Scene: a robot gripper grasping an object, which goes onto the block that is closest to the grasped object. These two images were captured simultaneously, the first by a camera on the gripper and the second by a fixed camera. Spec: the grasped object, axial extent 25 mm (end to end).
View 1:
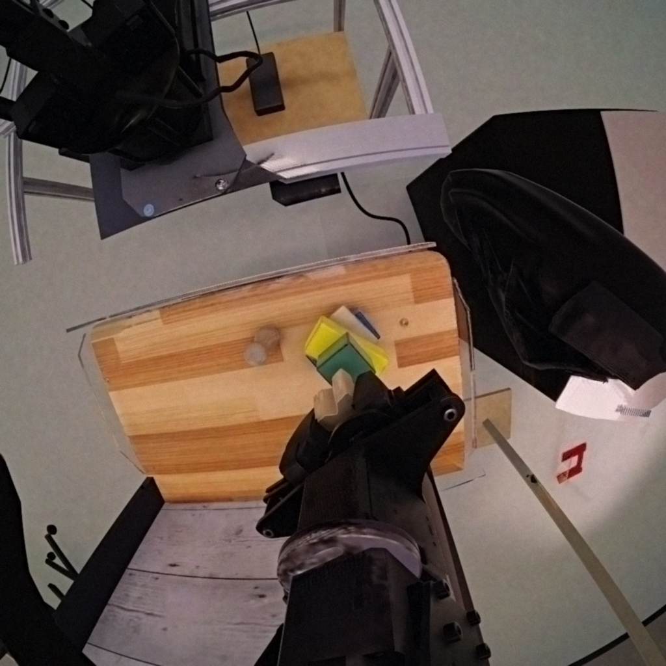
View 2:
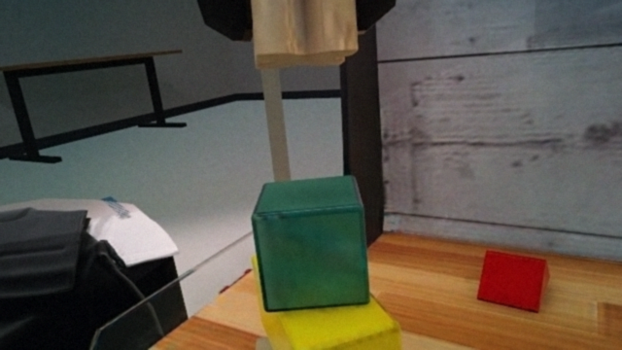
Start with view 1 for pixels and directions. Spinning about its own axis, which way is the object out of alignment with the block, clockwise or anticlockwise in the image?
It's out anticlockwise.

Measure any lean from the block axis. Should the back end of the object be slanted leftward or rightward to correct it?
It should be slanted leftward.

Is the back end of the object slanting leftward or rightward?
It slants rightward.

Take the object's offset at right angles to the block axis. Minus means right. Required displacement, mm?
-3.5 mm

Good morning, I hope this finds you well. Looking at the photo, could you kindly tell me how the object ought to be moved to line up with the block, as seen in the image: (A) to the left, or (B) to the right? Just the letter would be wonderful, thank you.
B

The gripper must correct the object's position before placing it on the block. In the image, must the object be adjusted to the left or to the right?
To the right

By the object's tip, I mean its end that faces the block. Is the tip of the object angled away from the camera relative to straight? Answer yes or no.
no

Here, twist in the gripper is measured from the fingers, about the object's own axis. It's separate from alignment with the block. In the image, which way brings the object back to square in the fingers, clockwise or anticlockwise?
clockwise

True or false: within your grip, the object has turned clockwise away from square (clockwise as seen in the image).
False
